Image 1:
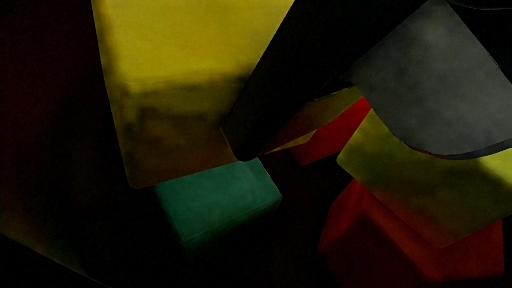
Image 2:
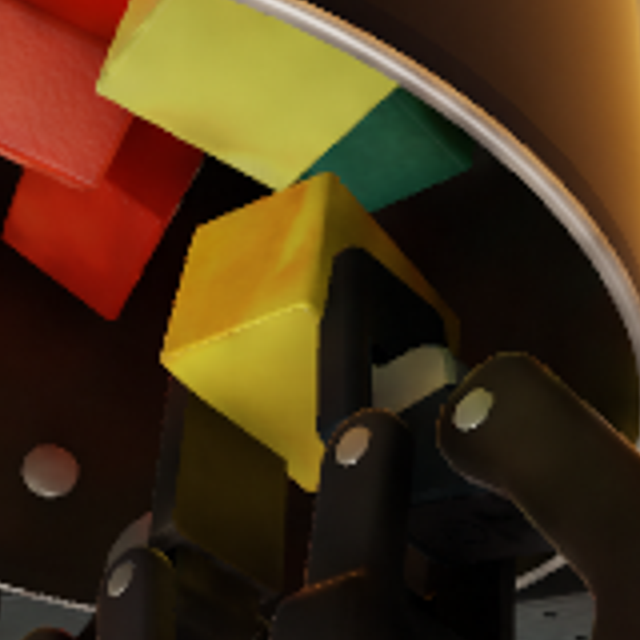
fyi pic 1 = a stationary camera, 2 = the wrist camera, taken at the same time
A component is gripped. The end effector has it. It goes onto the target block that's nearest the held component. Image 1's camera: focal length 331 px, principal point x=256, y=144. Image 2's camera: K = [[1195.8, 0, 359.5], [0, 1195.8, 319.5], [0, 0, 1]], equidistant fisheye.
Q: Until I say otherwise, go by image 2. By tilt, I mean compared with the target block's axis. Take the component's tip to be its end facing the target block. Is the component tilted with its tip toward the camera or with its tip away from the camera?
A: It's tilted 6° with its tip away from the camera.
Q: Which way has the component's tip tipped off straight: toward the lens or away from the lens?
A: Away from the lens, by 6°.
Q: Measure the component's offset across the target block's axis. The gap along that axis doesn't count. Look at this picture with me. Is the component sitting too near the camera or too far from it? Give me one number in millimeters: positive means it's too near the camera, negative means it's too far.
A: -2.6 mm
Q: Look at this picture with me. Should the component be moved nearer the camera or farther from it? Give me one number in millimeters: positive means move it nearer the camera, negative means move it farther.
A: +2.6 mm
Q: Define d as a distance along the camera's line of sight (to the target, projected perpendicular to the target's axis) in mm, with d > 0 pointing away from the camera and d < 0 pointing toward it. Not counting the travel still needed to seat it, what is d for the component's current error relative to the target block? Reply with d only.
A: 2.6
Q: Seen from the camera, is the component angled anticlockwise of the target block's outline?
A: No
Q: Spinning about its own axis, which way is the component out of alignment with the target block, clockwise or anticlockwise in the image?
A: It's out clockwise.
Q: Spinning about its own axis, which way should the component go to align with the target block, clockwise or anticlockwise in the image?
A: It should go anticlockwise.
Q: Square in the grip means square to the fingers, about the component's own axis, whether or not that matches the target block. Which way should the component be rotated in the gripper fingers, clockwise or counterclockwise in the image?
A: Counterclockwise
